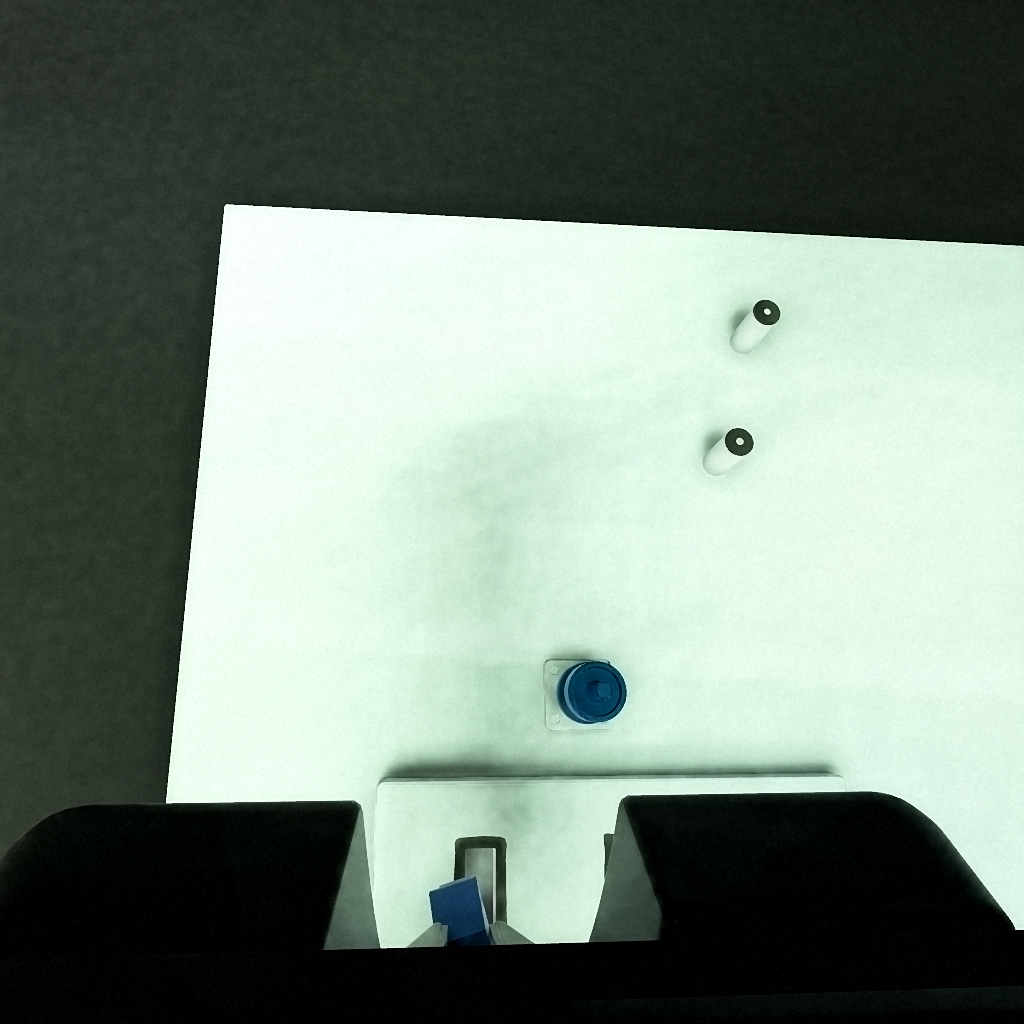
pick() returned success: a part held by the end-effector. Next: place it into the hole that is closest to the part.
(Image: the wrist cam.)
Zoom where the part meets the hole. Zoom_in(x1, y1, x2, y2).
zoom_in(320, 780, 560, 1020)
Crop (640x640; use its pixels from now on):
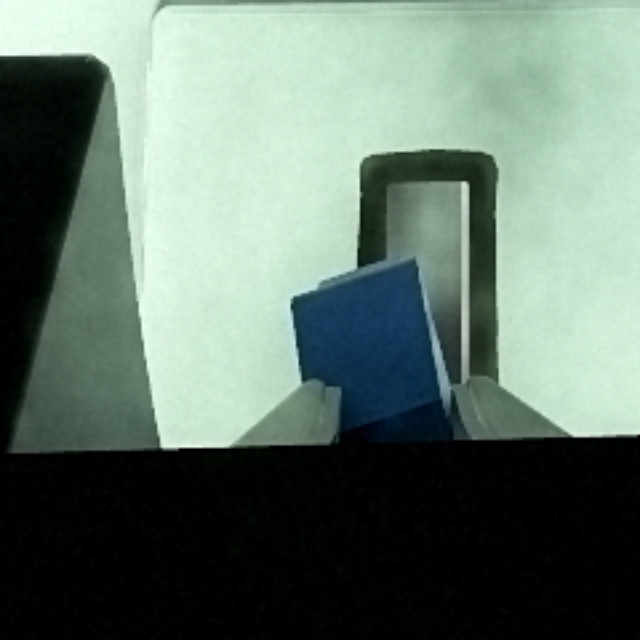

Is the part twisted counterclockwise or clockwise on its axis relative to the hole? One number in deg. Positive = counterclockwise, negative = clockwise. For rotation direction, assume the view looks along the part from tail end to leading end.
16

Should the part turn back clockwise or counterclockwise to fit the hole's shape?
clockwise

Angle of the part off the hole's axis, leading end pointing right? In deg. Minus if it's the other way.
1

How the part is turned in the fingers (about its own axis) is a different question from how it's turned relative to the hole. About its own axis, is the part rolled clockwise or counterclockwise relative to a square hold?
counterclockwise

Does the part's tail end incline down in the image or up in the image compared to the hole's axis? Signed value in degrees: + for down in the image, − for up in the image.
0

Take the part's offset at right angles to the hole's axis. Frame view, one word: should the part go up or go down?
up

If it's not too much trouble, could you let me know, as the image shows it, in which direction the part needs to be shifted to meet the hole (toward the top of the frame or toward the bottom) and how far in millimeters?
Toward the top of the frame, 2 mm
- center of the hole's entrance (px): [427, 301]
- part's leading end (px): [390, 392]
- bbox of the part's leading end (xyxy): [318, 255, 464, 533]
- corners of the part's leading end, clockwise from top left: [318, 281], [399, 255], [464, 504], [381, 533]
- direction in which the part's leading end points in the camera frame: [-0.07, 0.24, 0.97]
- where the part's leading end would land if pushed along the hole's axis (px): [382, 331]
